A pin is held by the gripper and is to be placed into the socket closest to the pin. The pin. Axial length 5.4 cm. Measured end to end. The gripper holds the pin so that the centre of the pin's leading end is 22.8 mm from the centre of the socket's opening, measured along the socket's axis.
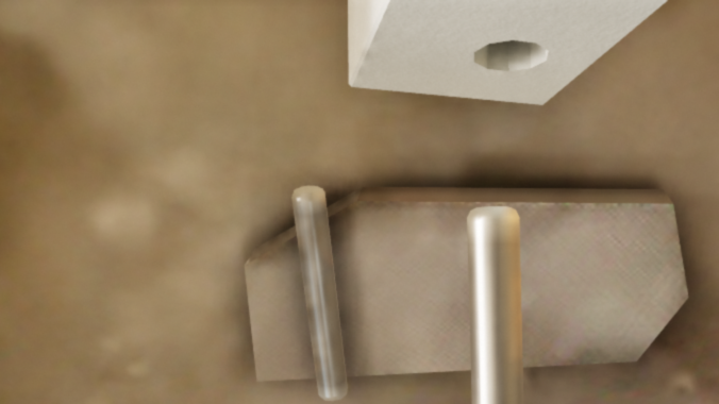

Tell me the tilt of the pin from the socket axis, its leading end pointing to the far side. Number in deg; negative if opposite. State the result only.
-8
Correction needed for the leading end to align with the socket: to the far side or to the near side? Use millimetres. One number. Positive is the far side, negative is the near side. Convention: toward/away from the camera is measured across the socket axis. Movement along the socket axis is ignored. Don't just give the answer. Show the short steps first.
Leading end at (492, 207), socket at (510, 56)
Gap along the axis ≈ 22.8 mm
Pushed straight in, it lands at (488, 44)
Its miss has a component of 13.1 px to the near side
Scale that way ≈ 2.89 px/mm
Offset = 13.1 / 2.89 = 4.5 mm
=> 4.5
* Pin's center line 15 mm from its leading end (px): (495, 318)
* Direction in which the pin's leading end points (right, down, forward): [-0.02, -1.00, -0.06]
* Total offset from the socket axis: 5.5 mm
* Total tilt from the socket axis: 8°
